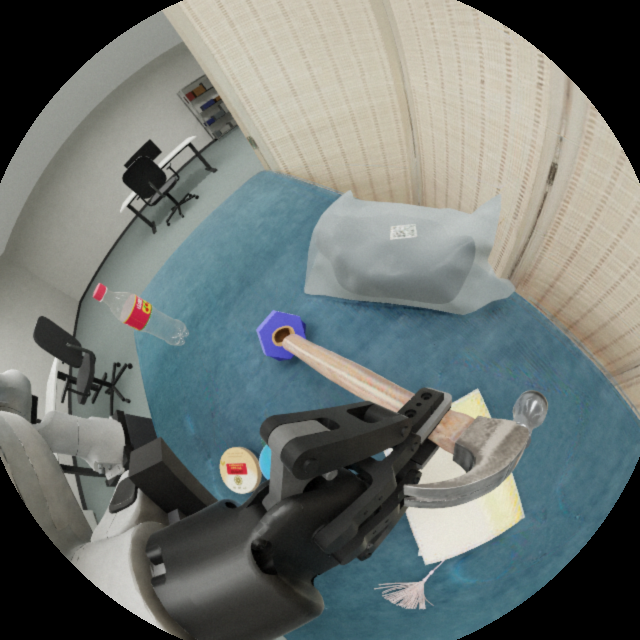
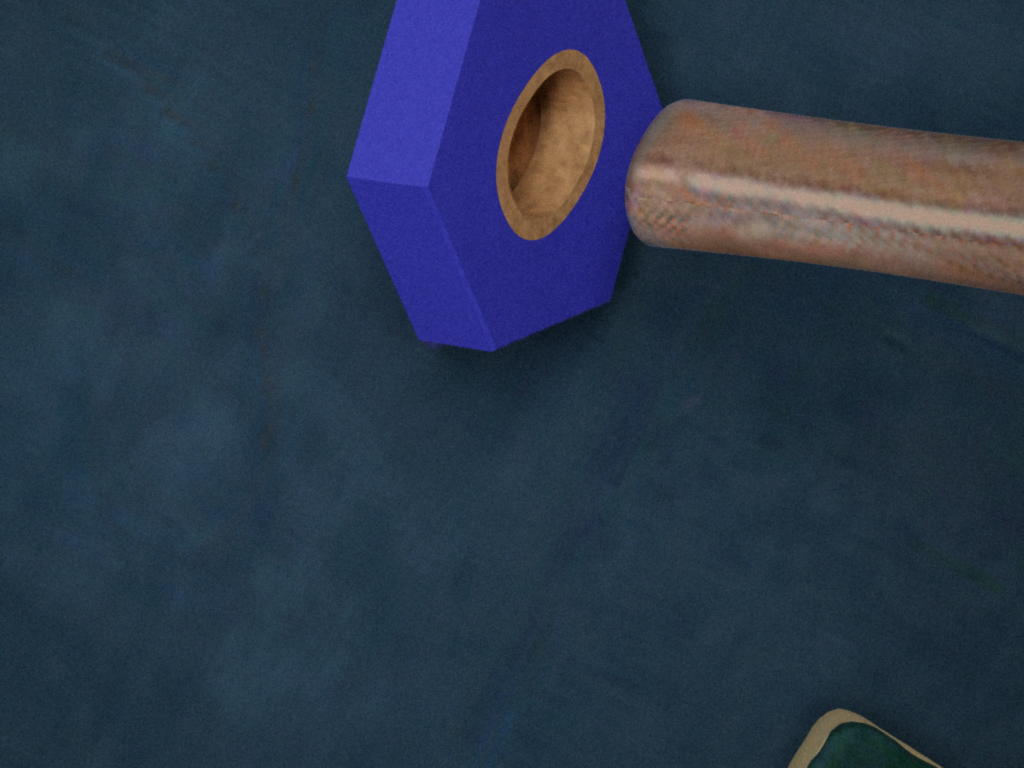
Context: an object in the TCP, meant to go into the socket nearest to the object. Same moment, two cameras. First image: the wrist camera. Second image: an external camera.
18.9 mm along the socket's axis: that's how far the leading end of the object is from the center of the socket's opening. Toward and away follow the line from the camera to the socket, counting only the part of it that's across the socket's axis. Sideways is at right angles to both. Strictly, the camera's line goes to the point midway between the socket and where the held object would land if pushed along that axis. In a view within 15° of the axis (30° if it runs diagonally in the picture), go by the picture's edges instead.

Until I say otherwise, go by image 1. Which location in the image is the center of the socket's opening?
(283, 336)
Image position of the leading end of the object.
(291, 341)
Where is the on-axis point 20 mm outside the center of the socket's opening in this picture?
(288, 338)
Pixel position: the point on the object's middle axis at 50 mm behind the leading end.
(306, 351)
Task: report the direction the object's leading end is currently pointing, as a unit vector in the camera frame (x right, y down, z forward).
[-0.47, -0.14, 0.87]
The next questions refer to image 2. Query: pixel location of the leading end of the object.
(660, 171)
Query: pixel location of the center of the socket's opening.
(552, 144)
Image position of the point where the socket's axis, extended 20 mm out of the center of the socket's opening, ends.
(650, 156)
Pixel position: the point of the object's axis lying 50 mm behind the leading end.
(924, 206)
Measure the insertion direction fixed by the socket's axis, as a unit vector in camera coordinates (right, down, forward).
[-0.83, -0.14, 0.54]
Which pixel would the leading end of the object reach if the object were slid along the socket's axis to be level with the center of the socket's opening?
(568, 160)
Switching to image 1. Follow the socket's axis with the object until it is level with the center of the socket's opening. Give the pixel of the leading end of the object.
(286, 339)
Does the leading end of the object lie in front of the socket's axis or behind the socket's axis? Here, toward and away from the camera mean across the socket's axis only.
Behind
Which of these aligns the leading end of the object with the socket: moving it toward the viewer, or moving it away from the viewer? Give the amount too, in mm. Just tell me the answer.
Toward, 5.9 mm
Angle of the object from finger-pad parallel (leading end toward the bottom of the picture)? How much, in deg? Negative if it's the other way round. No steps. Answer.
+0.3
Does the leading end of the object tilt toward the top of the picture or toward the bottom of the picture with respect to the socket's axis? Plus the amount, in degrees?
Up, 0.6°
